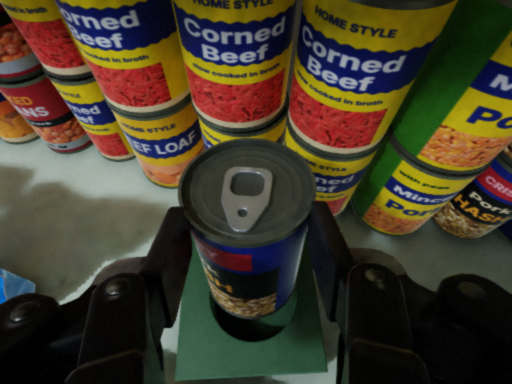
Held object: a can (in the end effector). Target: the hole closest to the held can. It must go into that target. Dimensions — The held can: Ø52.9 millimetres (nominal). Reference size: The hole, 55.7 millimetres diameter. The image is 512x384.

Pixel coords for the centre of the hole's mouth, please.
x=253, y=293
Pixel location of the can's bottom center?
x=252, y=273
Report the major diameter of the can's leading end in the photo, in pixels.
89 px
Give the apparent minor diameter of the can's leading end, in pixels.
84 px
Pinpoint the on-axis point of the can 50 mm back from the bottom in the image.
x=249, y=228
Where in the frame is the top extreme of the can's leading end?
x=252, y=234
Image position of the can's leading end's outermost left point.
x=208, y=273
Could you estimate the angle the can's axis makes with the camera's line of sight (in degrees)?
24°
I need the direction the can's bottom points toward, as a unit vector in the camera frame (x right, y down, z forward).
[0.02, 0.63, 0.77]
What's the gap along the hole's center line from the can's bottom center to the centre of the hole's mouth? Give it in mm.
Hard to tell from nearly end-on: about 8 to 29 mm. A look from the side would settle it.
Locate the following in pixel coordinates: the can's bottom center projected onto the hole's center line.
x=252, y=285
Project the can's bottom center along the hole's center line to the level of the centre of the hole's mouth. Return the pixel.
x=253, y=281
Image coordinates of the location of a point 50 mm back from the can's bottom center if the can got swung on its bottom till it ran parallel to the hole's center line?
x=250, y=241
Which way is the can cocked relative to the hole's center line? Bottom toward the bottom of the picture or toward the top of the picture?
down
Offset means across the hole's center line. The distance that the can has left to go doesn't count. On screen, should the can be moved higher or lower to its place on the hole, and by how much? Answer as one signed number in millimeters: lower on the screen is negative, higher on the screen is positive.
-7.4 mm
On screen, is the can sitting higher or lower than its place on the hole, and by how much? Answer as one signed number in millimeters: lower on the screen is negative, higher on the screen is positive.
+7.4 mm
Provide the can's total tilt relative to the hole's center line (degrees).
8°
